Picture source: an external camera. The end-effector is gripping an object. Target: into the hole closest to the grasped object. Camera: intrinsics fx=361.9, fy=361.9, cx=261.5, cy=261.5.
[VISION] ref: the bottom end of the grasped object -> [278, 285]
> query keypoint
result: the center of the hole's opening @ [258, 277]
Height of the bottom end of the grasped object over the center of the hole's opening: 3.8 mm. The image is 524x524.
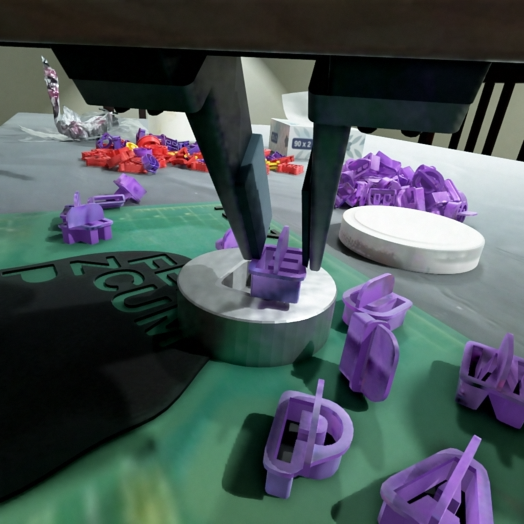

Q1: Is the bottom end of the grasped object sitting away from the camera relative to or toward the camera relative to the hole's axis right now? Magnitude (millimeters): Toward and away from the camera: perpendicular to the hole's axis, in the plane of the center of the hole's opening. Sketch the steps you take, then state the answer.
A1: Leading end at [278, 285], hole at [258, 277]
Gap along the axis ≈ 3.8 mm
Pushed straight in, it lands at [277, 293]
Its miss has a component of 14.5 px toward the camera
Scale that way ≈ 1.11 px/mm
Offset = 14.5 / 1.11 = 13.1 mm
=> 13.1 mm toward
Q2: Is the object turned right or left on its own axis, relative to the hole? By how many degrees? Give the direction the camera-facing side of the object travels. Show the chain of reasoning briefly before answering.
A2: Across its leading end, its midline runs from [256, 281] to [301, 289]
Matched to the hole, that would run from [257, 280] to [300, 291]
So it's rolled about 11° right
=> 11 degrees right
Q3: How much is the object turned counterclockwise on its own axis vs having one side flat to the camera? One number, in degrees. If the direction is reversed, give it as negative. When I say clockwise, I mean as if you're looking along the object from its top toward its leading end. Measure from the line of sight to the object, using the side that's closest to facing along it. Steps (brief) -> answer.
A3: Across its leading end, its midline runs from [256, 281] to [301, 289]
Square to the camera, that would run from [255, 283] to [301, 287]
So it's rolled about 7° clockwise
=> -7
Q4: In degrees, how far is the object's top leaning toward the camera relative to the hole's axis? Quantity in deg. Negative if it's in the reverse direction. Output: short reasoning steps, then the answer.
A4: If it were straight, the object would be seen about 62° from end-on
It's seen about 62° from end-on
Its top leans 62 - 62 = 0°
=> 0
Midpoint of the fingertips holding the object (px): [286, 240]
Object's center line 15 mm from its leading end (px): [281, 251]
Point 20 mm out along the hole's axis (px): [261, 234]
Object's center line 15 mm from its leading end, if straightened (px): [282, 250]
